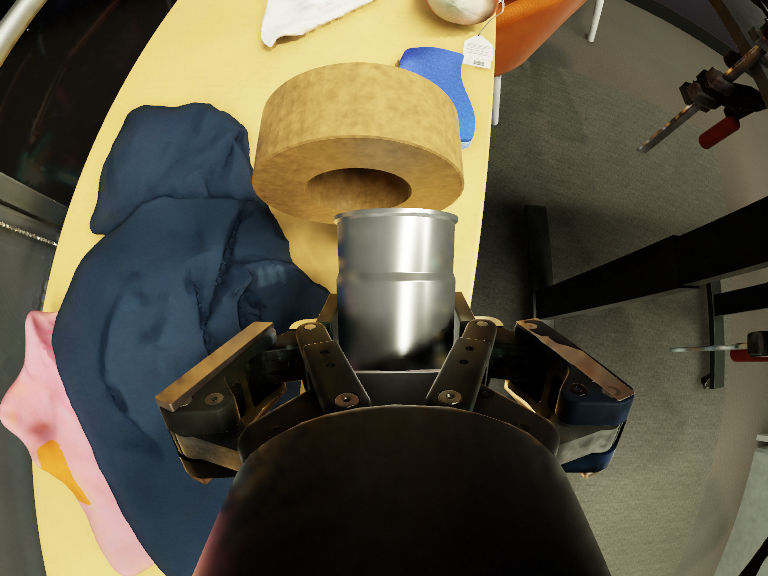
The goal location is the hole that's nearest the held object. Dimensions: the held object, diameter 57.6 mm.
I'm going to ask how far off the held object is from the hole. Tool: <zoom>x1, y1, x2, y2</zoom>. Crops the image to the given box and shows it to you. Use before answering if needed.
<zoom>220, 10, 620, 410</zoom>
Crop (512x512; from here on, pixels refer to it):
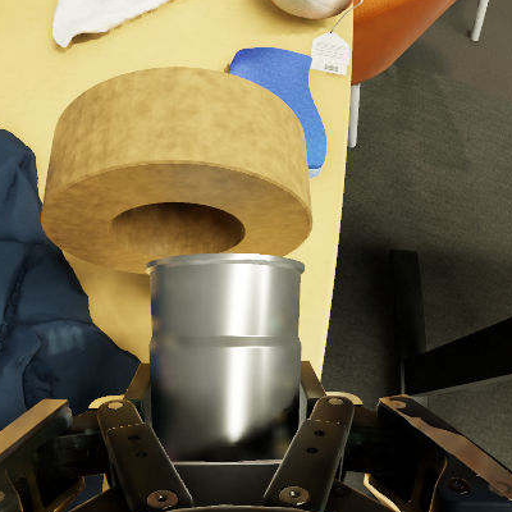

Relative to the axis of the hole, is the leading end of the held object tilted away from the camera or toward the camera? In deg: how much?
toward, 12°

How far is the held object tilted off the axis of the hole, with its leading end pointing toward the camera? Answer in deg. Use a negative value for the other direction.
+12

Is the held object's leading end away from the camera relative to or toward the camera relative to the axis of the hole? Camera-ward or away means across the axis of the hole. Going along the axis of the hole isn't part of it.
toward

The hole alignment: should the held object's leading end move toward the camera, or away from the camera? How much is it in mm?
away, 23 mm

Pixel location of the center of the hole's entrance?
(176, 233)

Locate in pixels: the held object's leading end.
(225, 266)

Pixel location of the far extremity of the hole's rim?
(179, 258)

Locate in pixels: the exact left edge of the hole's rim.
(108, 234)

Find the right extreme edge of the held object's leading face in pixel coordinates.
(303, 268)

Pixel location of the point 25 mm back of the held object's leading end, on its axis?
(225, 335)

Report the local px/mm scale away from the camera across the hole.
1.0

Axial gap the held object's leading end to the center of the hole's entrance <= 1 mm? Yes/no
no

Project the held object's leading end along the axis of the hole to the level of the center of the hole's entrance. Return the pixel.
(224, 209)

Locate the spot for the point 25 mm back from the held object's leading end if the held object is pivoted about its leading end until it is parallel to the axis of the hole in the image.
(225, 333)
